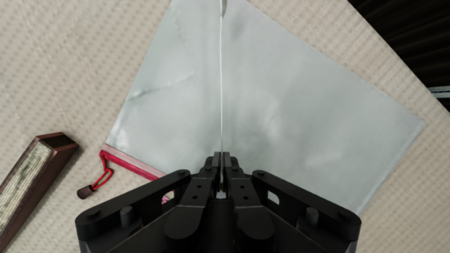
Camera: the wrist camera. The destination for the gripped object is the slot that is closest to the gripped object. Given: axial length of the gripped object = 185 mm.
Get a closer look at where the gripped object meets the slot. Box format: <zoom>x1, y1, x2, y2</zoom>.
<zoom>170, 110, 270, 210</zoom>
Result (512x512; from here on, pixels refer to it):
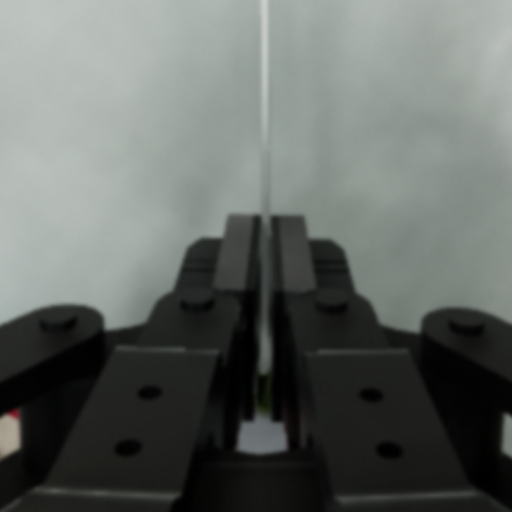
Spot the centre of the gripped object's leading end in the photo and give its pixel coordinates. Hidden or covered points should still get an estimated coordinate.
[263, 371]
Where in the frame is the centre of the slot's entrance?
[262, 388]
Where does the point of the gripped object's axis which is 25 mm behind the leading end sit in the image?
[263, 254]
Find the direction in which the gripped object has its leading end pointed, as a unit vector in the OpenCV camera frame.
[0.00, 0.99, 0.16]
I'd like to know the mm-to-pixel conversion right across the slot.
5.0
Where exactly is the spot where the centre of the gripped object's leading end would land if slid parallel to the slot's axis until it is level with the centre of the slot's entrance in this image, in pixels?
[260, 382]
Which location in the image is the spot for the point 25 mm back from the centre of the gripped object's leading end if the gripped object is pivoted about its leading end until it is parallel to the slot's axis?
[296, 257]
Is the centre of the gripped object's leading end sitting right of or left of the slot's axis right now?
left
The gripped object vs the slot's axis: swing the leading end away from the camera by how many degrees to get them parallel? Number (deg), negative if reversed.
-3.6
